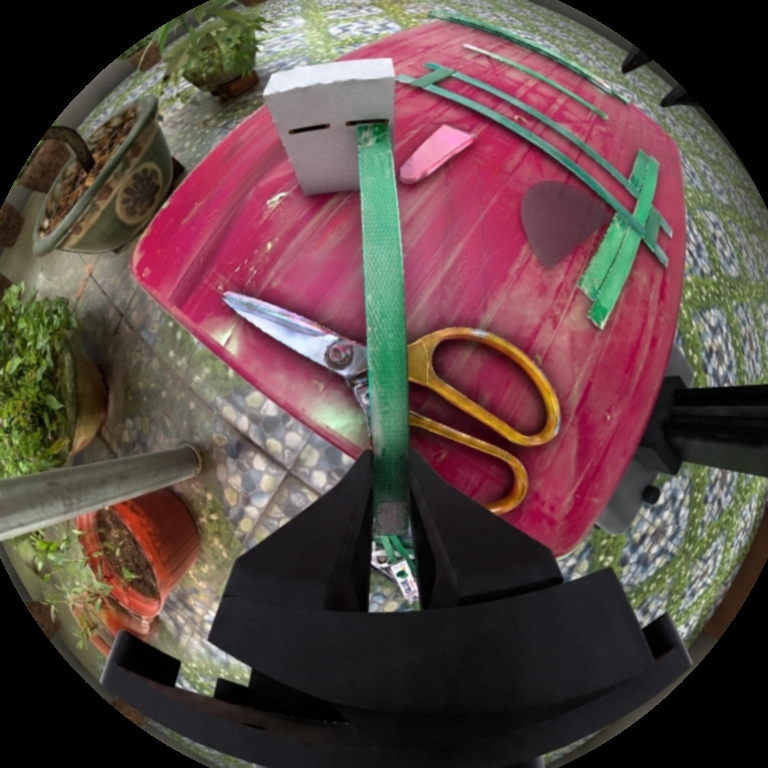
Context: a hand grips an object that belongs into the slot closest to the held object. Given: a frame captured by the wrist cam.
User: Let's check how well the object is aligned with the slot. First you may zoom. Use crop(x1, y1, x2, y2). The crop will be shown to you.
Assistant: crop(320, 100, 420, 200)
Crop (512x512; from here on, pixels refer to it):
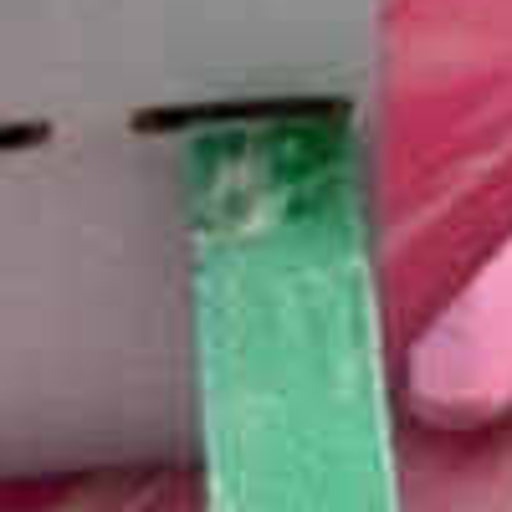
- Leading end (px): (268, 123)
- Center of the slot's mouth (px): (241, 113)
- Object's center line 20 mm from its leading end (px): (274, 257)
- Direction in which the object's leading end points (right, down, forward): [-0.05, -1.00, -0.08]
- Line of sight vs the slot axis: 35.7 deg
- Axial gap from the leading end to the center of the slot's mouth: 1.5 mm
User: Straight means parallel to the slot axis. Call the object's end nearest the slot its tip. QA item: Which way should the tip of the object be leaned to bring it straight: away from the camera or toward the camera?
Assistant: The tip should be leaned 7.1° away from the camera.
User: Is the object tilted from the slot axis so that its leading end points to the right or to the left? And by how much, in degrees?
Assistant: 0.3 deg left
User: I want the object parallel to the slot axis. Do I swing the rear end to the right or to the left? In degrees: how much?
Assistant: 0.3 deg left
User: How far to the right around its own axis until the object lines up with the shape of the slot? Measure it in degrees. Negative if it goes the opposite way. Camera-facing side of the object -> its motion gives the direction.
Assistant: -1.4
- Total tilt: 7.1 deg
